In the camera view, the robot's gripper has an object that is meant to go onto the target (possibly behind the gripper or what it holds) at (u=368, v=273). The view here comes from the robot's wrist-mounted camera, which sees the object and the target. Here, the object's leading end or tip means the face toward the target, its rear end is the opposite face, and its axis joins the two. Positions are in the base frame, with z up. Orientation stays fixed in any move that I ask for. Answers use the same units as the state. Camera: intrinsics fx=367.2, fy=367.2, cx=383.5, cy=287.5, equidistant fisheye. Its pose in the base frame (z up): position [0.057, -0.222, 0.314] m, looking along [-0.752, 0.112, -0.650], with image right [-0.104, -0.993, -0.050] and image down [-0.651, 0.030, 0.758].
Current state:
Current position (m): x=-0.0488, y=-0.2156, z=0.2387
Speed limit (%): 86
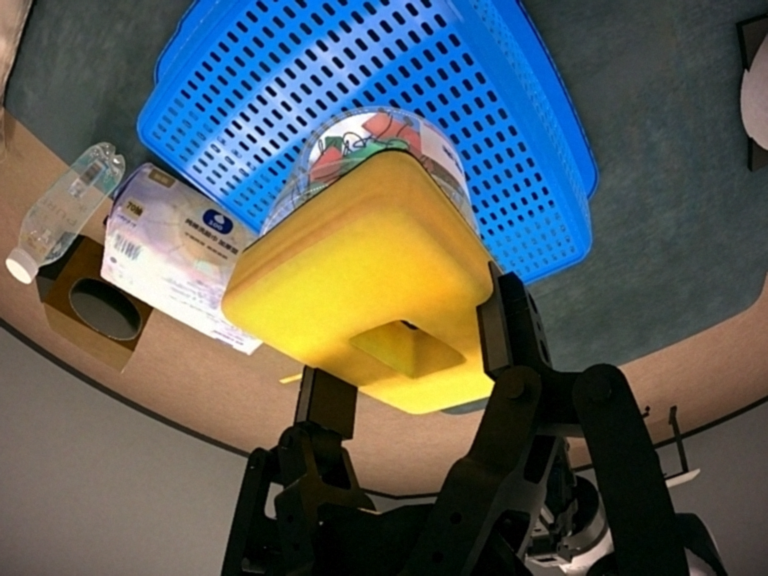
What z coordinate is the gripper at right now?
0.2387 m
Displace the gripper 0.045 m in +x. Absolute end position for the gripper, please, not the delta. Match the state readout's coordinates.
x=-0.0038, y=-0.2156, z=0.2387
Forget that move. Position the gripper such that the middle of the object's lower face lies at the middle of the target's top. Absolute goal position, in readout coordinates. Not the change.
x=-0.0562, y=-0.1982, z=0.2193
